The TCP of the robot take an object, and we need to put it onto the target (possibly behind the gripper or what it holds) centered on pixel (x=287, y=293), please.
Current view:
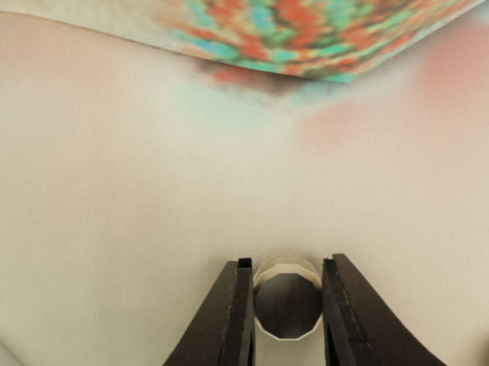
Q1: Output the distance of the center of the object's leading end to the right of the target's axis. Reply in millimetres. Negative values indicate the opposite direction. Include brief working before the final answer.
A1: Leading end at (287, 298), target at (287, 293)
Gap along the axis ≈ 3.3 mm
Pushed straight on, it lands at (287, 292)
Its miss has a component of 0.1 px left
Scale that way ≈ 4.37 px/mm
Offset = 0.1 / 4.37 = 0.0 mm
So: 0.0
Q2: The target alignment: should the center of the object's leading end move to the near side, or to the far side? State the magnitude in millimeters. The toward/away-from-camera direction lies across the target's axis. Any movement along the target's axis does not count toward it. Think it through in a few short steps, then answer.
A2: Leading end at (287, 298), target at (287, 293)
Gap along the axis ≈ 3.3 mm
Pushed straight on, it lands at (287, 292)
Its miss has a component of 1.0 px to the near side
Scale that way ≈ 4.25 px/mm
Offset = 1.0 / 4.25 = 0.2 mm
So: Far side, 0.2 mm
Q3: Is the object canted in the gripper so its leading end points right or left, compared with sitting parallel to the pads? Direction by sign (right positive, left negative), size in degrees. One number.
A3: 0
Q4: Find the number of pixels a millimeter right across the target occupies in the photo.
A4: 4.4
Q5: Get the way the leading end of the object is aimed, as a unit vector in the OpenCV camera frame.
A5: [0.01, 0.00, 1.00]
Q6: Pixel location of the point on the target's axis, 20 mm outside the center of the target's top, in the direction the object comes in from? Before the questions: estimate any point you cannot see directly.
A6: (291, 337)
